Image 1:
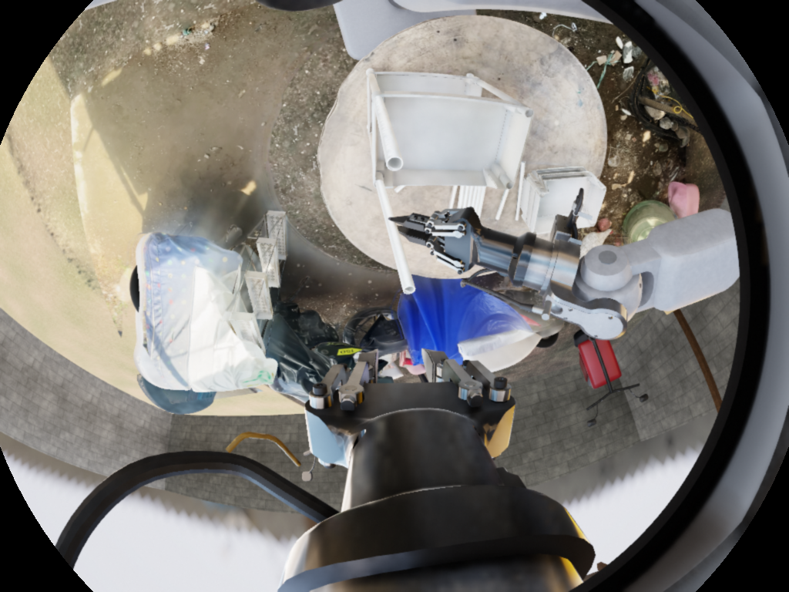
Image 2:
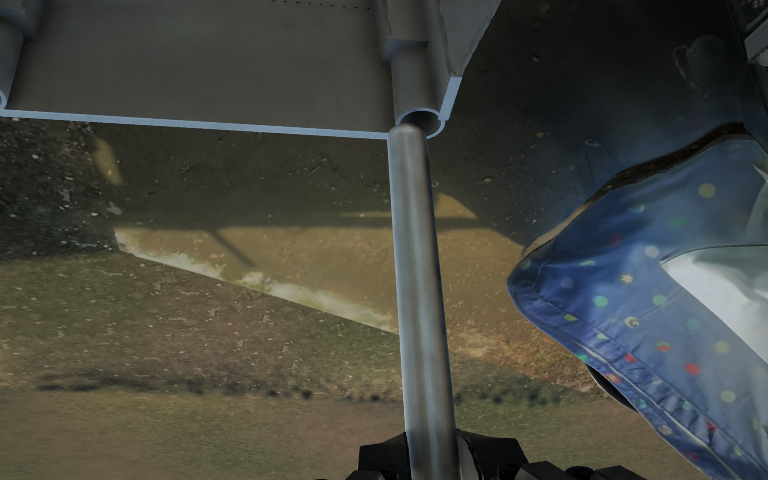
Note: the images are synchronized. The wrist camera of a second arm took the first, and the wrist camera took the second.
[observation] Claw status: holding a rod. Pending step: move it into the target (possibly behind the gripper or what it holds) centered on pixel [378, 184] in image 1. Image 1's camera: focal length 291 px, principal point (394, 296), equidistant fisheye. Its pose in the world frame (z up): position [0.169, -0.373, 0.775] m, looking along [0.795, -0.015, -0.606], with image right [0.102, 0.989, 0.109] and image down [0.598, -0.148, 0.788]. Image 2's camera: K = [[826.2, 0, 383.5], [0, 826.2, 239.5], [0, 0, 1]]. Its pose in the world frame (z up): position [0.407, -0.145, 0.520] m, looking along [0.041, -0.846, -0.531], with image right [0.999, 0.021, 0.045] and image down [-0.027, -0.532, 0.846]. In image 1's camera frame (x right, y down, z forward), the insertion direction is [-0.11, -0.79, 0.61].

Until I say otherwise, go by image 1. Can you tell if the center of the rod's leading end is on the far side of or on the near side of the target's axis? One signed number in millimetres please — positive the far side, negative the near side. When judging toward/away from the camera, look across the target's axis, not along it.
-5
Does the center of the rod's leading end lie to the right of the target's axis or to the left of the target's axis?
right
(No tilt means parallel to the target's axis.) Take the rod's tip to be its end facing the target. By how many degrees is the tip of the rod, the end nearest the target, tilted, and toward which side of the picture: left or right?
3.9° to the left
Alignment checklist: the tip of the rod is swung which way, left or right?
left
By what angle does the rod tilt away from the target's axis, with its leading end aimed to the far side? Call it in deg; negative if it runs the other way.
0.2
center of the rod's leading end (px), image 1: (379, 183)
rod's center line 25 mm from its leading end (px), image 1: (381, 190)
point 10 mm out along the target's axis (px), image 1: (379, 187)
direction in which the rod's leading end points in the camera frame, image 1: [-0.18, -0.77, 0.61]
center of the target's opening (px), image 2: (420, 124)
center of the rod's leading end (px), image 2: (406, 136)
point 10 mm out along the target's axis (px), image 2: (422, 145)
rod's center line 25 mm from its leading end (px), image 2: (411, 189)
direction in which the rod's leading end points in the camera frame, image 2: [-0.04, -0.81, 0.59]
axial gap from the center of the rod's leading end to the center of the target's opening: 7 mm
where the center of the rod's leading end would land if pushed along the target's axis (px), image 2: (405, 121)
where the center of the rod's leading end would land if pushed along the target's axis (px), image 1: (379, 181)
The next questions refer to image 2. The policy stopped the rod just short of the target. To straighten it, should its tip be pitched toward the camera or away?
Its tip should be pitched toward the camera.
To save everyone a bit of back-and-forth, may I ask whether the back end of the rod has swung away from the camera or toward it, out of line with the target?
Toward
